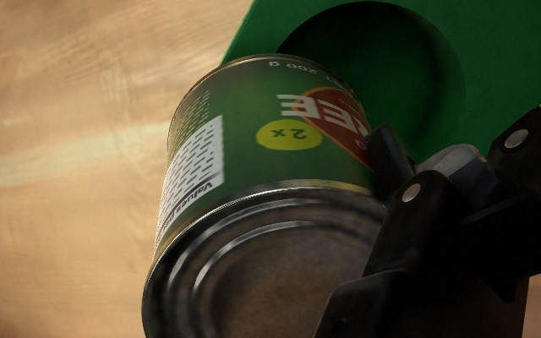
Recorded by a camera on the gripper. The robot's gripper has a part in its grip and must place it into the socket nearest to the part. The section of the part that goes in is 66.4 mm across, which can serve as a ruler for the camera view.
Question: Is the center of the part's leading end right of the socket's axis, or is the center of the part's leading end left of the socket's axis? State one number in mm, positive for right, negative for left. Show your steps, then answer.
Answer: Leading end at (269, 149), socket at (362, 108)
Gap along the axis ≈ 8.0 mm
Pushed straight in, it lands at (269, 142)
Its miss has a component of 99.4 px left
Scale that way ≈ 2.95 px/mm
Offset = 99.4 / 2.95 = 33.7 mm
=> -33.7
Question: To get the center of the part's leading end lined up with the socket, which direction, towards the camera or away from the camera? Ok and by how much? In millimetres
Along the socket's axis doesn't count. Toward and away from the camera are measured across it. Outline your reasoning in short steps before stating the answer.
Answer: Leading end at (269, 149), socket at (362, 108)
Gap along the axis ≈ 8.0 mm
Pushed straight in, it lands at (269, 142)
Its miss has a component of 3.9 px away from the camera
Scale that way ≈ 2.83 px/mm
Offset = 3.9 / 2.83 = 1.4 mm
=> 1.4 mm towards
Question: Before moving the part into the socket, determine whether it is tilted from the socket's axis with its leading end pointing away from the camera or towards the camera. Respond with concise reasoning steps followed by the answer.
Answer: If it were straight, the part would be seen about 18° from end-on
It's seen about 29° from end-on
Its back end leans 29 - 18 = 11° away from the camera, so its leading end points towards the camera
=> Towards
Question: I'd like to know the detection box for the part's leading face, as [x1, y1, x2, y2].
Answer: [167, 53, 368, 229]
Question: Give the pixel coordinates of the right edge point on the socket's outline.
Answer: (463, 75)
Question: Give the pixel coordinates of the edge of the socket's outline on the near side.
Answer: (333, 6)
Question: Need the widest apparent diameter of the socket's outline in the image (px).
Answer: 210
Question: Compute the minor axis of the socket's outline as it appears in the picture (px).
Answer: 197
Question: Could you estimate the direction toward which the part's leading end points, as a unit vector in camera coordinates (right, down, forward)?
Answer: [-0.08, -0.51, 0.85]
